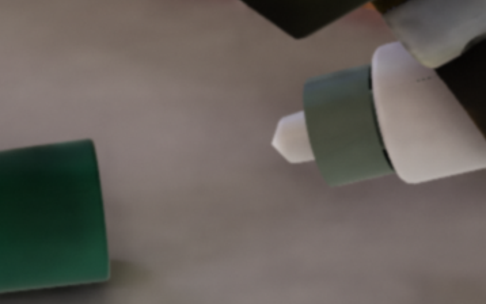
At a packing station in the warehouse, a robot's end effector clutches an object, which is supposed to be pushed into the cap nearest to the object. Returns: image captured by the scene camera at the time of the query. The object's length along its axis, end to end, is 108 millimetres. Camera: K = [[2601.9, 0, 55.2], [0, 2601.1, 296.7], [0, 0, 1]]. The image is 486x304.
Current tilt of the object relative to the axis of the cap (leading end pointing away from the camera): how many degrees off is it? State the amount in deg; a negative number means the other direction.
20
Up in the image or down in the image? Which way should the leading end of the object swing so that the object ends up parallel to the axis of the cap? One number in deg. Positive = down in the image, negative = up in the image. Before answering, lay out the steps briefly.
Leading end at (271, 144)
20 mm back along its center line: (421, 109)
If it were straight, that would be at (425, 125)
The difference has a component of 15.9 px up in the image
At about 7.83 px/mm, that's 15.9 / 7.83 = 2.0 mm
Its tail end leans asin(2.0 / 20) = 6° that way, so its leading end points down in the image
Answer: -6
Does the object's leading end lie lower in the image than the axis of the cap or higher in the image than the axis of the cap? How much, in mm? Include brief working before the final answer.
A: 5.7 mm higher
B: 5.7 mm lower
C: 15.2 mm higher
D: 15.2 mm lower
Leading end at (271, 144), cap at (101, 209)
Gap along the axis ≈ 22.9 mm
Pushed straight in, it lands at (96, 165)
Its miss has a component of 44.2 px up in the image
Scale that way ≈ 7.75 px/mm
Offset = 44.2 / 7.75 = 5.7 mm
Answer: A
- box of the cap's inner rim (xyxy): [93, 144, 109, 274]
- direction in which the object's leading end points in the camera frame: [-0.92, 0.20, 0.34]
